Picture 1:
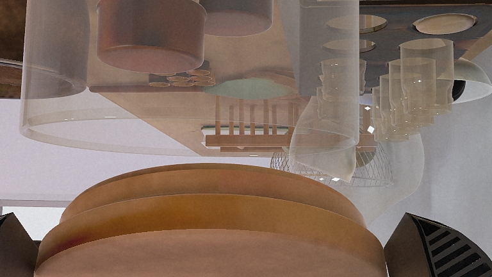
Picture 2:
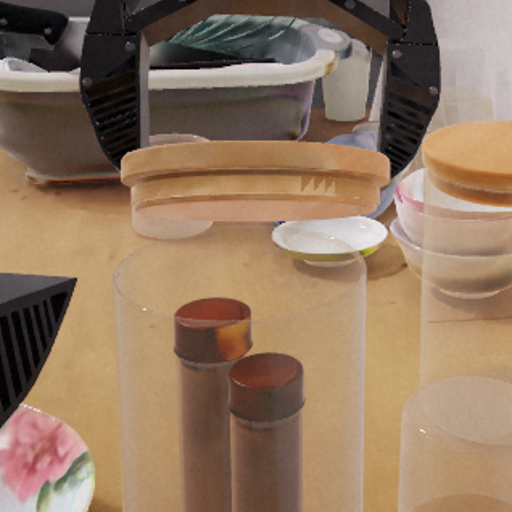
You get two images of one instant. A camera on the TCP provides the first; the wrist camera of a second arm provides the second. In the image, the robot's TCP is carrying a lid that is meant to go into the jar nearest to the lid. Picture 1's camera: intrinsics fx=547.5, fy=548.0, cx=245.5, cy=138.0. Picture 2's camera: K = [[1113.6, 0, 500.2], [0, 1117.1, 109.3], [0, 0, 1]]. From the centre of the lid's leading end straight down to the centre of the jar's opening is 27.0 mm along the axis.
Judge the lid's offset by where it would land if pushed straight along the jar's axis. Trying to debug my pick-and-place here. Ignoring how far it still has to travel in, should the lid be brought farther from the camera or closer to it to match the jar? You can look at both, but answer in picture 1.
Closer
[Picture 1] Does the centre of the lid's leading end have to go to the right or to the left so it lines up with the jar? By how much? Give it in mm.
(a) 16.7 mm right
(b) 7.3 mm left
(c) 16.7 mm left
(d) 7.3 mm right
b
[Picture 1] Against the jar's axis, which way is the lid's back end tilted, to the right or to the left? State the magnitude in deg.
0°
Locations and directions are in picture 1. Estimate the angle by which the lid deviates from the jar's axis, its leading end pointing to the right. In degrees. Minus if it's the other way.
0
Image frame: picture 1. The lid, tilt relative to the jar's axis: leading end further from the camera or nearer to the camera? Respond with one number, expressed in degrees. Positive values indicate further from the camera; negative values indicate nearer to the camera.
25
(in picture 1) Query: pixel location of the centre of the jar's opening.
(193, 142)
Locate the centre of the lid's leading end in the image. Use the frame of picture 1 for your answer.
(215, 231)
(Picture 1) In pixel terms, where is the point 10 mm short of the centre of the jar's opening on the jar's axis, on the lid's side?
(192, 175)
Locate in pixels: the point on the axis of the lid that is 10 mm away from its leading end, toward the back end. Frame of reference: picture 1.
(214, 262)
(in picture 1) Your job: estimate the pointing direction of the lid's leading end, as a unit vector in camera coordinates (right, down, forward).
[-0.01, -0.85, 0.52]
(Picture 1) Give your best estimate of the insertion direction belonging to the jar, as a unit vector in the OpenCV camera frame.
[0.02, -0.99, 0.12]
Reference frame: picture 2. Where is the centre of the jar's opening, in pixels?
(242, 268)
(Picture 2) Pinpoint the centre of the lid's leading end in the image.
(258, 212)
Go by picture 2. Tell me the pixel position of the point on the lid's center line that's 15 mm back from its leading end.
(258, 173)
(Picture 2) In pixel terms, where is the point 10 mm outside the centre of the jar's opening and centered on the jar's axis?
(241, 245)
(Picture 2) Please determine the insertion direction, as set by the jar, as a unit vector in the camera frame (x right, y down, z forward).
[-0.04, 0.97, 0.25]
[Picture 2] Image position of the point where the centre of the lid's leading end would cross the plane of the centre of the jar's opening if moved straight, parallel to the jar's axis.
(259, 277)
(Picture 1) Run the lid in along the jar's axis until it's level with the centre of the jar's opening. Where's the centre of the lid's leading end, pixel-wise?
(217, 146)
